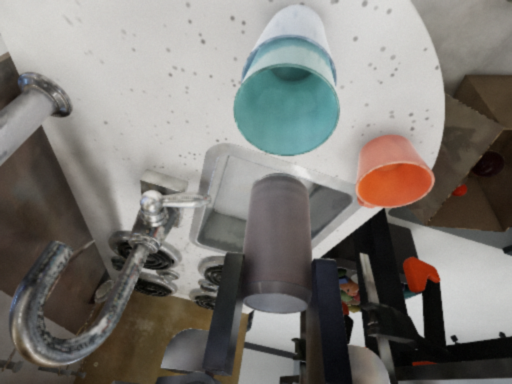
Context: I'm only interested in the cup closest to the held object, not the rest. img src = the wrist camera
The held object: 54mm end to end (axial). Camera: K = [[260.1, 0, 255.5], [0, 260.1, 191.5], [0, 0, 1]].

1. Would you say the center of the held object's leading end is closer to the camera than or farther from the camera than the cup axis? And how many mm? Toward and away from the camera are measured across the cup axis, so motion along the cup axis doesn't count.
27.4 mm farther

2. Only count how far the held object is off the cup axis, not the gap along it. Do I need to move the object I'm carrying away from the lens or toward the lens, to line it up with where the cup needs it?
I need to move it toward the lens.

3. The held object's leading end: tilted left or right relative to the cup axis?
left

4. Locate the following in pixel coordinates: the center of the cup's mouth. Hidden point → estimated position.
x=284, y=116

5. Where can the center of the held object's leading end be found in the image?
x=279, y=189

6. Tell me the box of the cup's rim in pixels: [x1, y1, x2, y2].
[235, 67, 337, 153]

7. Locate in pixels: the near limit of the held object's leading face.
x=281, y=171

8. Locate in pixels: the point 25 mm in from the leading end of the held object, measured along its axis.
x=277, y=234

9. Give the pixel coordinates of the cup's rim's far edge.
x=280, y=153

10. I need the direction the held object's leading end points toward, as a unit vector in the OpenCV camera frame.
[0.08, -0.77, 0.63]

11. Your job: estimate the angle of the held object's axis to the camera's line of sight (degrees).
50

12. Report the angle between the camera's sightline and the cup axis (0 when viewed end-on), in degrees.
35

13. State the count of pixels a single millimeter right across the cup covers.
2.2

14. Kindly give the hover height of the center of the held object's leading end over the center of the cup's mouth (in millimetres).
20.6

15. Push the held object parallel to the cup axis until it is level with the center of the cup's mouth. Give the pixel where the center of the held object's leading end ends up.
x=282, y=160

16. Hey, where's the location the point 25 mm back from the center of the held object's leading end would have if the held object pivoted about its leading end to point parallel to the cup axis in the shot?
x=274, y=234

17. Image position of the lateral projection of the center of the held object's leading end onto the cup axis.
x=280, y=146
